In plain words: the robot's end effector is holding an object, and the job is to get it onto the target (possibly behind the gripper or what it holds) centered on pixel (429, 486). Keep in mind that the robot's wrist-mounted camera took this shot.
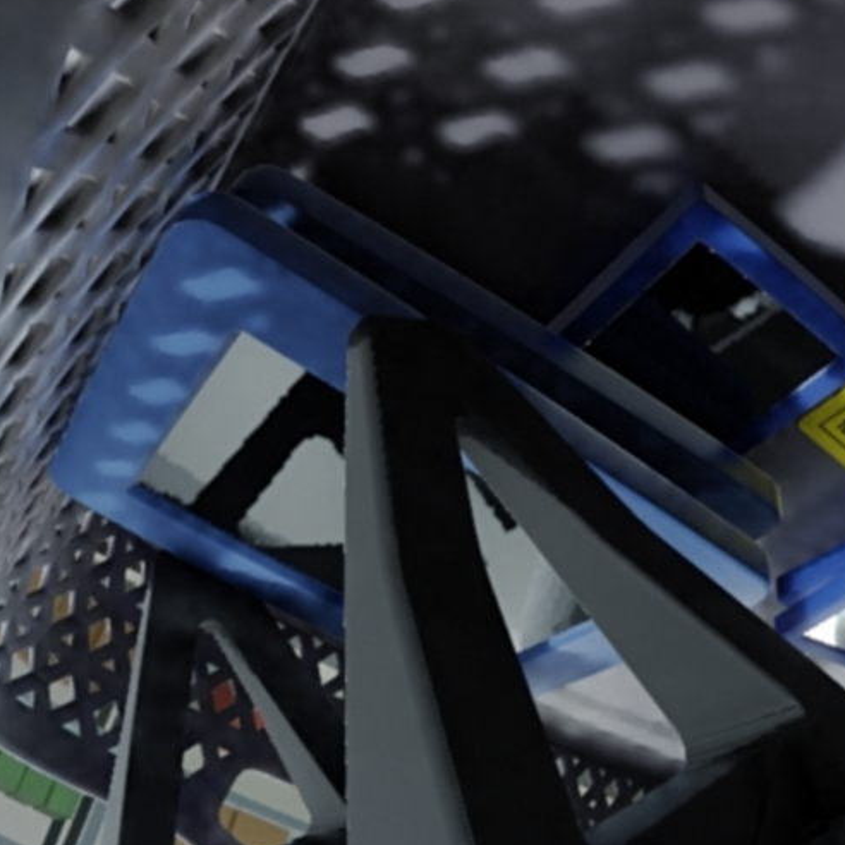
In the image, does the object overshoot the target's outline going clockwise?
Yes.

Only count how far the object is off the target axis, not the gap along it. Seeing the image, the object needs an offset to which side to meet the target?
The right

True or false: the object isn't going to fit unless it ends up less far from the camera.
False

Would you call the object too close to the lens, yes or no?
Yes
